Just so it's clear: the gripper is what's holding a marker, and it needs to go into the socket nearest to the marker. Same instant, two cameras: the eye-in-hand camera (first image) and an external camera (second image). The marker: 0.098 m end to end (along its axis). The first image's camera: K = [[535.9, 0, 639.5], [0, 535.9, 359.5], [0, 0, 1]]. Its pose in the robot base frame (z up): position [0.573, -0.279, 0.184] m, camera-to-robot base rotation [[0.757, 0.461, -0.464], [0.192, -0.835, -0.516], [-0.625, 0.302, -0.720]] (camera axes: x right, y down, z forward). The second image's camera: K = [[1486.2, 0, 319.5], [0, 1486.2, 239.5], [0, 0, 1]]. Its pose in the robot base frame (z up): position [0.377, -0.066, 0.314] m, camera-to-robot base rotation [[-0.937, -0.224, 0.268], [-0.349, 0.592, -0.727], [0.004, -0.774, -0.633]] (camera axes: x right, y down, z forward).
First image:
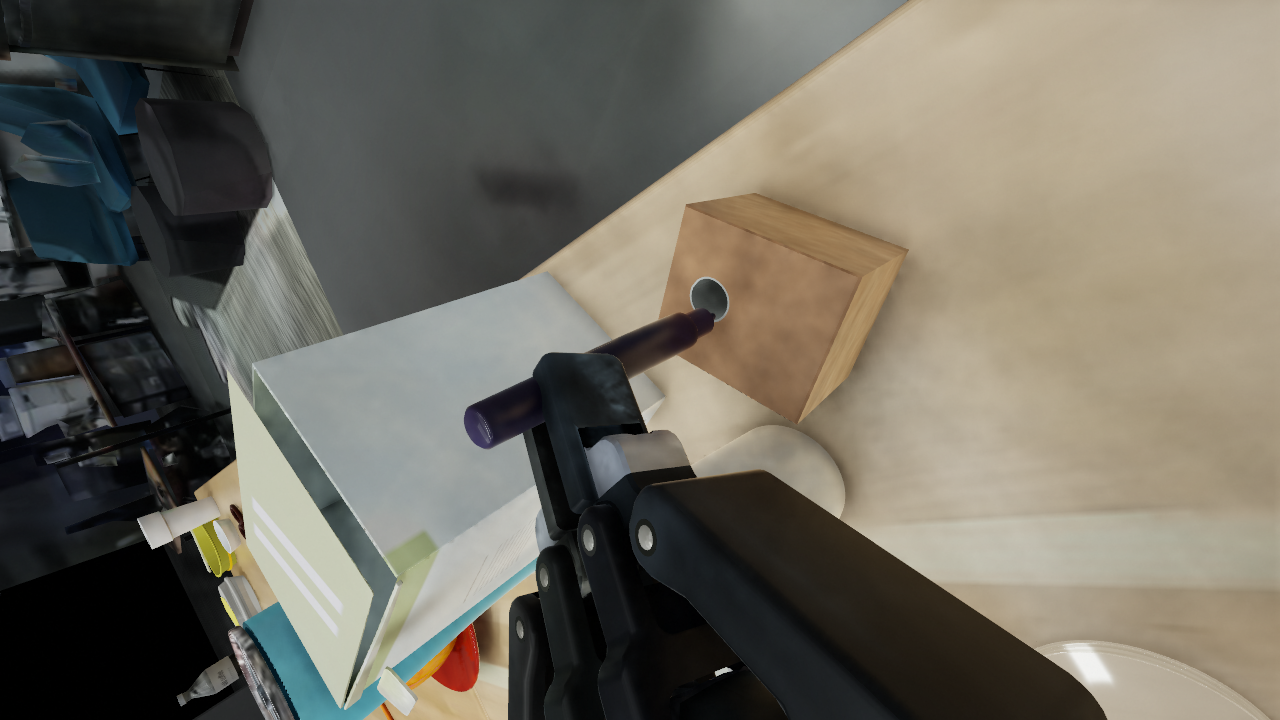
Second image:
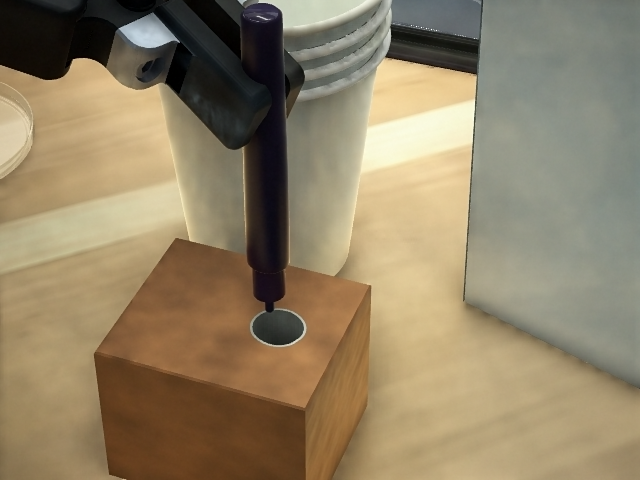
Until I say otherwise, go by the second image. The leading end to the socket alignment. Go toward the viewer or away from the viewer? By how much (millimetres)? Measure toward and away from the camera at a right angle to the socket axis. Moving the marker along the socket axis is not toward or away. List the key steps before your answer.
The second image: leading end at (269, 311), socket at (278, 327)
The first image: leading end at (713, 315), socket at (709, 299)
Let g be the gap along the axis, d the offset away from the second image's camera, and s the offset to the right in the second image
s ≈ -2.3 mm
In the second image it looks 4.5 mm out along the axis: 0.74 g + 0.68 d = 4.5
In the first image it looks 5.7 mm across the axis (down is positive): 0.93 d - 0.36 s = 5.7
Solving: g = 1.3 mm, d = 5.2 mm
Answer: Toward, 5.2 mm
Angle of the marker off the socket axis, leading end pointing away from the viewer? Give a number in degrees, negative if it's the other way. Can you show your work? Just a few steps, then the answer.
If it were straight, the marker would be seen about 48° from end-on
It's seen about 49° from end-on
Its tail end leans 49 - 48 = 1° away from the viewer, so its leading end points toward the viewer
Answer: -1
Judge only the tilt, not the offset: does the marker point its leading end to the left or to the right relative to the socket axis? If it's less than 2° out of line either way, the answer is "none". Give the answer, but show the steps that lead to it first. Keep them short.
Leading end at (269, 311)
50 mm back along its center line: (264, 169)
If it were straight, that would be at (266, 170)
The difference has a component of 1.6 px to the left
At about 3.79 px/mm, that's 1.6 / 3.79 = 0.4 mm
Its tail end leans asin(0.4 / 50) = 0° that way
Answer: none
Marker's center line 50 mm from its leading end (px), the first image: (620, 361)
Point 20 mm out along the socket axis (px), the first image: (675, 313)
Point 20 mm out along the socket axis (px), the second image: (277, 273)
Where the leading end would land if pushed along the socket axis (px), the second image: (269, 315)
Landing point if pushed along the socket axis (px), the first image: (715, 314)
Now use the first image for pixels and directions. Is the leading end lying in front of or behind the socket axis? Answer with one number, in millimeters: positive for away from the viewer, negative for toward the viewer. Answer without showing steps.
-0.1
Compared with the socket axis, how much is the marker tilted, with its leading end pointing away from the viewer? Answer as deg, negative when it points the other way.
0
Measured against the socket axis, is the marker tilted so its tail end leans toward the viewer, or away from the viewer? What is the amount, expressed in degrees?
0°
